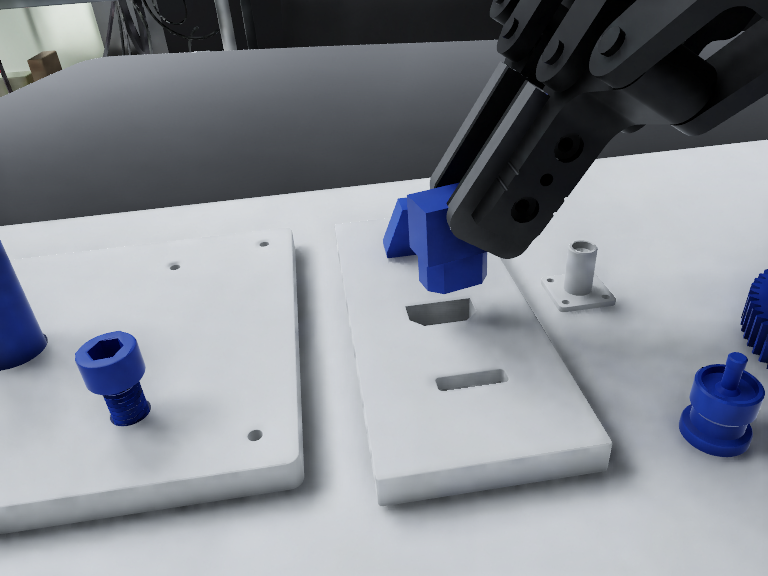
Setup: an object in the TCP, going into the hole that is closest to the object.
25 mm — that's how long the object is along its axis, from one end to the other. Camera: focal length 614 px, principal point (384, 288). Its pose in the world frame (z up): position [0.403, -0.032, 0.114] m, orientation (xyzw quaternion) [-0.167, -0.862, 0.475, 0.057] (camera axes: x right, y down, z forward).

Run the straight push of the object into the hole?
No. Move the object 4 mm left and 1 mm toward the camera. Then slide it straight in.
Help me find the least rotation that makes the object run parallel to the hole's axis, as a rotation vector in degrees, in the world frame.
[0, -1, 0]
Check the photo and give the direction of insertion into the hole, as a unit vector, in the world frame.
[0.00, 0.00, -1.00]
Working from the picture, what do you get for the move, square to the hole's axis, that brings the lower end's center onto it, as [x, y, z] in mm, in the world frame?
[4.0, -0.7, 0.0]
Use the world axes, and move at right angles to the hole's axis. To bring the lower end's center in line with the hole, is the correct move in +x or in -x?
+x
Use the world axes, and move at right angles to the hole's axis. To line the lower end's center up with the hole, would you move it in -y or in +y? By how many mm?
1 mm -y
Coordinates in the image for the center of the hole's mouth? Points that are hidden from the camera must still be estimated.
(441, 312)
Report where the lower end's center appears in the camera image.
(455, 280)
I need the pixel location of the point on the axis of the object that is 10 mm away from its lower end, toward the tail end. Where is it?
(455, 248)
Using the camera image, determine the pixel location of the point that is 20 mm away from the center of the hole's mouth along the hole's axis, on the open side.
(440, 249)
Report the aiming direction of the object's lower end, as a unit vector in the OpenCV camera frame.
[0.07, 0.84, 0.54]
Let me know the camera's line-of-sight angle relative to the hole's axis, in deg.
55
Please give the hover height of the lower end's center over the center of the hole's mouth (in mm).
10
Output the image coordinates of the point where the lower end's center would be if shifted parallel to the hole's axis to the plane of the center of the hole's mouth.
(455, 309)
